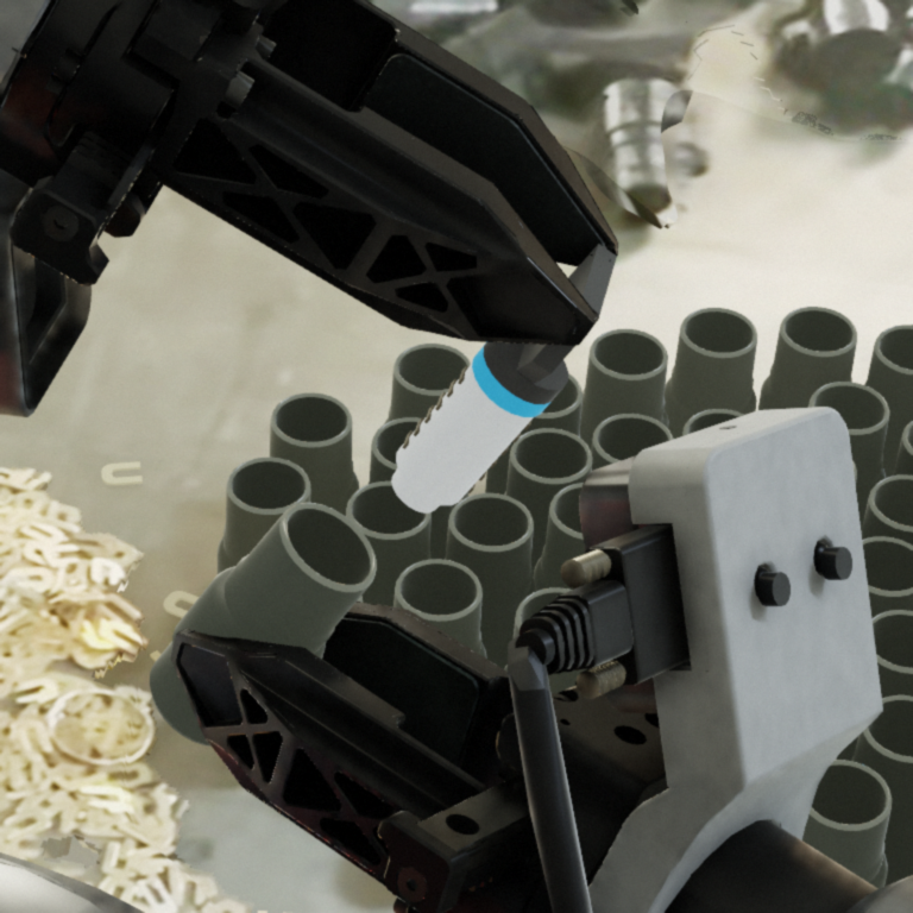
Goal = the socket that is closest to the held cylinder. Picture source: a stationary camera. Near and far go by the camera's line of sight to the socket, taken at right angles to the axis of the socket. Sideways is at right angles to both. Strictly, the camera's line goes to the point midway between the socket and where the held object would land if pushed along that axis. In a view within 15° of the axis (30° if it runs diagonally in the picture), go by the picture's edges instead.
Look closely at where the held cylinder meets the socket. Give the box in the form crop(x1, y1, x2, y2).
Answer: crop(200, 350, 640, 790)
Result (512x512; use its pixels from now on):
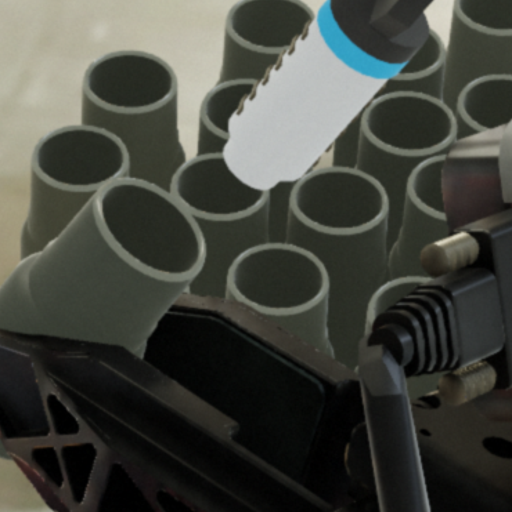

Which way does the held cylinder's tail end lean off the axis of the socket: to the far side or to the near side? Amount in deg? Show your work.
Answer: Leading end at (249, 165)
30 mm back along its center line: (357, 42)
If it were straight, that would be at (355, 41)
The difference has a component of 0.7 px to the far side
At about 3.42 px/mm, that's 0.7 / 3.42 = 0.2 mm
Its tail end leans asin(0.2 / 30) = 0° that way
Final answer: 0 degrees

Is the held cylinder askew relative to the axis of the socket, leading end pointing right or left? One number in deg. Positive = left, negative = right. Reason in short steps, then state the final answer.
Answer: Leading end at (249, 165)
30 mm back along its center line: (357, 42)
If it were straight, that would be at (355, 41)
The difference has a component of 1.9 px right
At about 6.57 px/mm, that's 1.9 / 6.57 = 0.3 mm
Its tail end leans asin(0.3 / 30) = 1° that way, so its leading end points left
Final answer: 1
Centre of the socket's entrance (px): (152, 226)
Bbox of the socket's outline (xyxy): [103, 181, 201, 271]
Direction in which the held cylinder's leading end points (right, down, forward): [-0.55, 0.63, 0.54]
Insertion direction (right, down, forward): [-0.54, 0.64, 0.55]
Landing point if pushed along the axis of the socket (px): (181, 245)
